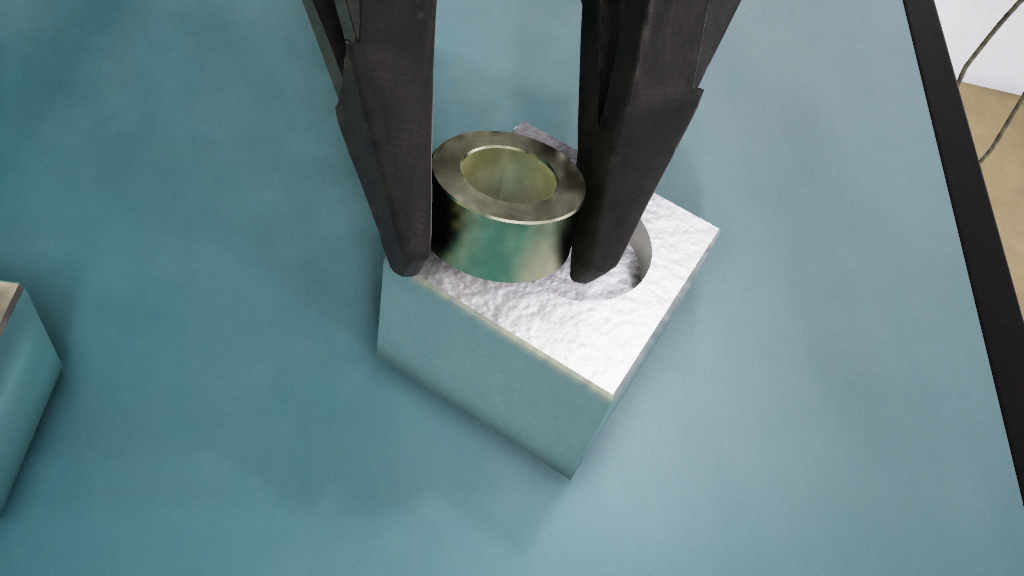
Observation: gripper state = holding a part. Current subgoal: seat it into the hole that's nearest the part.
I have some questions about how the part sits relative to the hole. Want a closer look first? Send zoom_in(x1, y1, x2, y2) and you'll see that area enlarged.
zoom_in(200, 0, 770, 570)
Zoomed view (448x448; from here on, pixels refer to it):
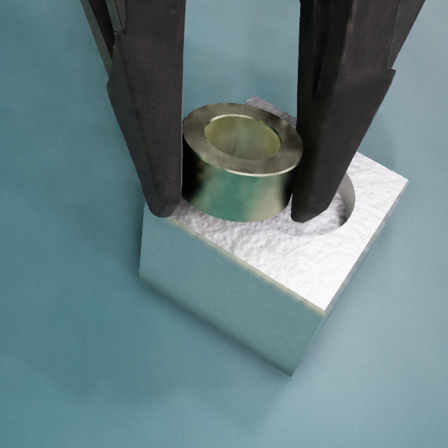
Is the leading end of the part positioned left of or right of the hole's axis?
Left
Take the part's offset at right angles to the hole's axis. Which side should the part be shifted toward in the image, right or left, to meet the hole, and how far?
Right, 13.5 mm
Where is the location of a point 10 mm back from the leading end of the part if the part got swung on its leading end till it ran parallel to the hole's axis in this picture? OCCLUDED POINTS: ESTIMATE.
(240, 151)
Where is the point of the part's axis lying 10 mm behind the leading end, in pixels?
(241, 144)
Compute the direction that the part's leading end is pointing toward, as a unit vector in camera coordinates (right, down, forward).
[-0.19, 0.74, 0.64]
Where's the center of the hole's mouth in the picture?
(296, 187)
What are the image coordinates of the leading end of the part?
(232, 183)
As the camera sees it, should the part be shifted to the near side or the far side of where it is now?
the far side
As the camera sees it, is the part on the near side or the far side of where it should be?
the near side
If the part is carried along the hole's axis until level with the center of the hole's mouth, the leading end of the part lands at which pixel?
(228, 200)
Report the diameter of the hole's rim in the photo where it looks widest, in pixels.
121 px
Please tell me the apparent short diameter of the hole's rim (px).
90 px
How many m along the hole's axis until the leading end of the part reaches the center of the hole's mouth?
0.0057 m
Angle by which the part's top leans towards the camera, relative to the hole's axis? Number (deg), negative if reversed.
-12
